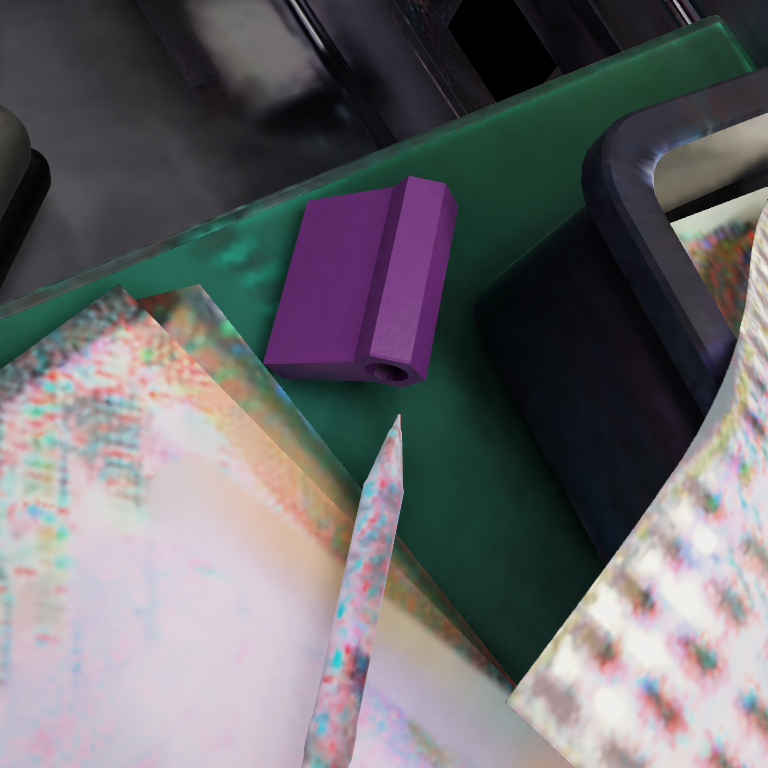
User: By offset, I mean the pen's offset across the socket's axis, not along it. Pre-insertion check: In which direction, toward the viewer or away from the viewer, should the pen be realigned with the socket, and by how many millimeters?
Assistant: Toward the viewer, 2.6 mm
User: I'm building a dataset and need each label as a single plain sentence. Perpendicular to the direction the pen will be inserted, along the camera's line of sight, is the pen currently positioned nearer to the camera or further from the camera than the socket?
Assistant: It is positioned further from the camera.
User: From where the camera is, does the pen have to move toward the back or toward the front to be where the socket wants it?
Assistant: front
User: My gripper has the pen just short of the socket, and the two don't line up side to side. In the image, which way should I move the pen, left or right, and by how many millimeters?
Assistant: Left, 4.4 mm
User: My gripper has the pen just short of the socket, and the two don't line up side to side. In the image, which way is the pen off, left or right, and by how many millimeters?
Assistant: Right, 4.4 mm
